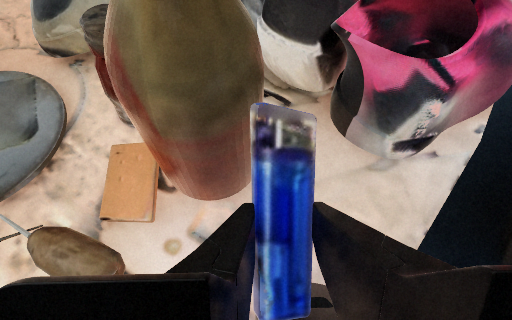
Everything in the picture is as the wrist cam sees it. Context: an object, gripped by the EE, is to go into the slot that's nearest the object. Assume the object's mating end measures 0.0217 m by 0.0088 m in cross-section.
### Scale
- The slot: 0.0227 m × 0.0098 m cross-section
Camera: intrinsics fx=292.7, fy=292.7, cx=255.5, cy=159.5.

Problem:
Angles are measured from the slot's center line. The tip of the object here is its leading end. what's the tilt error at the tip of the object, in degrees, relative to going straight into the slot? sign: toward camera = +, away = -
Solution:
-8.6°

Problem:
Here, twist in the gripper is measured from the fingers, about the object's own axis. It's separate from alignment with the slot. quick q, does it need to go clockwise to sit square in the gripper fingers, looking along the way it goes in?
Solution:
yes

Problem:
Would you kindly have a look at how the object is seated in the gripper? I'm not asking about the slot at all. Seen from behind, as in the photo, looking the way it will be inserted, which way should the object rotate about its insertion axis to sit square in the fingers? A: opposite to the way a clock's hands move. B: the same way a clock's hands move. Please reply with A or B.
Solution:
B

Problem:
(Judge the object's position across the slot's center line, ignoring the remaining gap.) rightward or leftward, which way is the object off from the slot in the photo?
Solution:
leftward

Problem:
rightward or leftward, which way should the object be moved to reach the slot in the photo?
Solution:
rightward

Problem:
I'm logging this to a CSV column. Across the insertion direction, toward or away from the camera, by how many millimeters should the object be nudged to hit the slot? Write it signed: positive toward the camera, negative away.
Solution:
-15.9

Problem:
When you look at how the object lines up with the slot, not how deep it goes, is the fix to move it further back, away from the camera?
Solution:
Yes

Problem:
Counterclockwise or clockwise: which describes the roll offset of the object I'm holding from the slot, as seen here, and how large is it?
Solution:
Counterclockwise, 11.1°.
